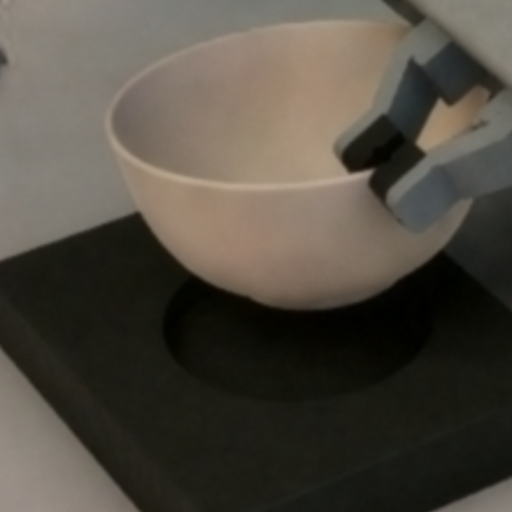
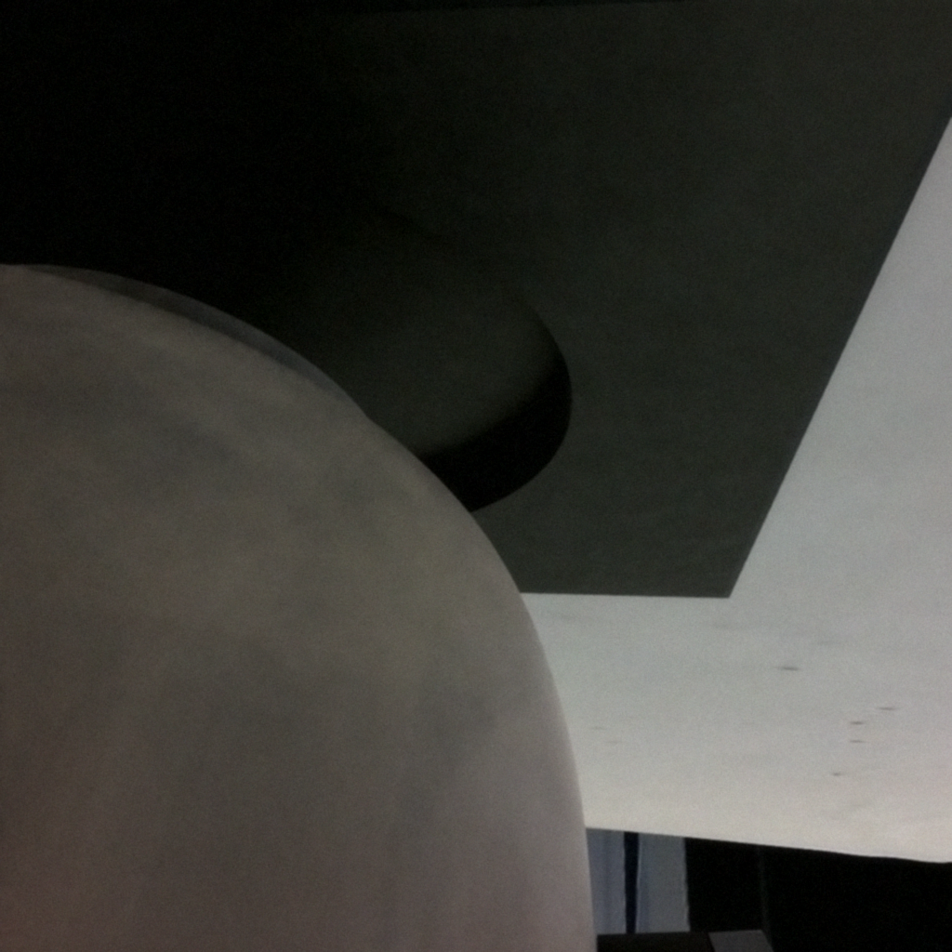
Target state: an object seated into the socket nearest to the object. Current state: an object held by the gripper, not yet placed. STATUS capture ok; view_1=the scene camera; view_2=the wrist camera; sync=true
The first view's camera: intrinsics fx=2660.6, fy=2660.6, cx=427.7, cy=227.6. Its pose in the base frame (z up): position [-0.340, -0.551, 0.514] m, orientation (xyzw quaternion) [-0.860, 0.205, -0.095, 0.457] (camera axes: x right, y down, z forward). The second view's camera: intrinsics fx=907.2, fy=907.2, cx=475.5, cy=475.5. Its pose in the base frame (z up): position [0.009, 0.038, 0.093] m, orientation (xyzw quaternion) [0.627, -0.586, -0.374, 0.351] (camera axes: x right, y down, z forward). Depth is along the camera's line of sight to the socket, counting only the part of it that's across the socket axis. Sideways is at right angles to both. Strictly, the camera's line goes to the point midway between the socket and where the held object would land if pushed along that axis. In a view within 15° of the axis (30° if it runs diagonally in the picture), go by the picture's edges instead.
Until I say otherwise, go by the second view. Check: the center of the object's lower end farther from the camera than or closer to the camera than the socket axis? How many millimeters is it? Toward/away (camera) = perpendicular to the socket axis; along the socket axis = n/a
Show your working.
The second view: leading end at [169, 420], socket at [260, 401]
The first view: leading end at [321, 268], socket at [298, 317]
Let g be the gap along the axis, d the offset away from the second view's camera, and s the offset to the right in the second view
s ≈ -10.3 mm
In the second view it looks 4.4 mm out along the axis: 0.86 g + 0.52 d + 0.02 s = 4.4
In the first view it looks 8.0 mm across the axis (right is positive): -1.0 d + 0.05 s = 8.0
Solving: g = 10.5 mm, d = -8.5 mm
Answer: Closer, 8.5 mm
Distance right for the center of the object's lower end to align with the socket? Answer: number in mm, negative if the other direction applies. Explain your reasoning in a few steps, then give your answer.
Leading end at [169, 420], socket at [260, 401]
Gap along the axis ≈ 10.6 mm
Pushed straight in, it lands at [187, 347]
Its miss has a component of 82.8 px left
Scale that way ≈ 8.04 px/mm
Offset = 82.8 / 8.04 = 10.3 mm
Answer: 10.3
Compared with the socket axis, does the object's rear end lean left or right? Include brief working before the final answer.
Leading end at [169, 420]
30 mm back along its center line: [67, 662]
If it were straight, that would be at [105, 667]
The difference has a component of 39.9 px left
At about 10.37 px/mm, that's 39.9 / 10.37 = 3.8 mm
Its rear end leans asin(3.8 / 30) = 7° that way, so its leading end points right
Answer: Left
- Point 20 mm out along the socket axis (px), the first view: [295, 264]
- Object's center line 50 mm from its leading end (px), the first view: [304, 122]
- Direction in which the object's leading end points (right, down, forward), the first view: [0.08, 0.88, 0.46]
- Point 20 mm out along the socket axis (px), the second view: [233, 535]
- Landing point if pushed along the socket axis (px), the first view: [322, 295]
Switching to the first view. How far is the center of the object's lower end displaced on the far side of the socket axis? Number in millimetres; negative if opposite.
10.8
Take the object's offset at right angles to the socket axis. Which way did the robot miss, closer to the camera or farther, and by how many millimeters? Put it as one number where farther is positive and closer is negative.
+10.8 mm
